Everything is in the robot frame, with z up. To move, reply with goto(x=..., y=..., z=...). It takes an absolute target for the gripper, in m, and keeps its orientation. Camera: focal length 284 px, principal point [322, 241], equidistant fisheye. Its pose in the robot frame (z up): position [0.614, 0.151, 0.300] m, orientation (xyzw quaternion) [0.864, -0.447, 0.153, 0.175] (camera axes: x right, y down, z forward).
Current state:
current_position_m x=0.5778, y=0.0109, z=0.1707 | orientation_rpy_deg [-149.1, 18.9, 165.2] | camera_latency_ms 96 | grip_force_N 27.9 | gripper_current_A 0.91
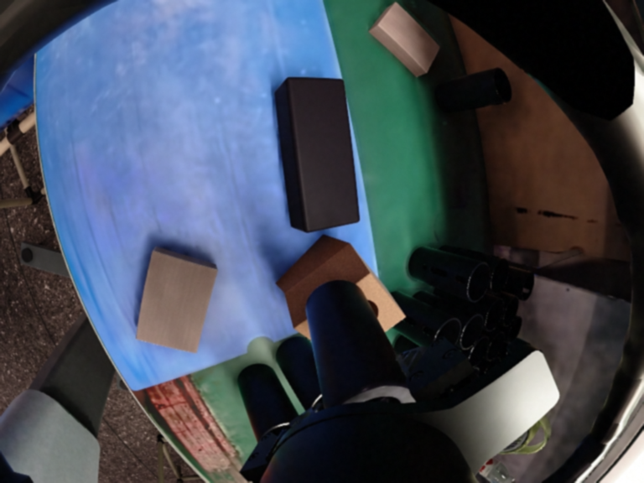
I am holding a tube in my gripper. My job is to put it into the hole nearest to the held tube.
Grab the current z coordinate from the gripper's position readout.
0.1707 m

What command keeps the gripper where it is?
goto(x=0.5778, y=0.0109, z=0.1707)
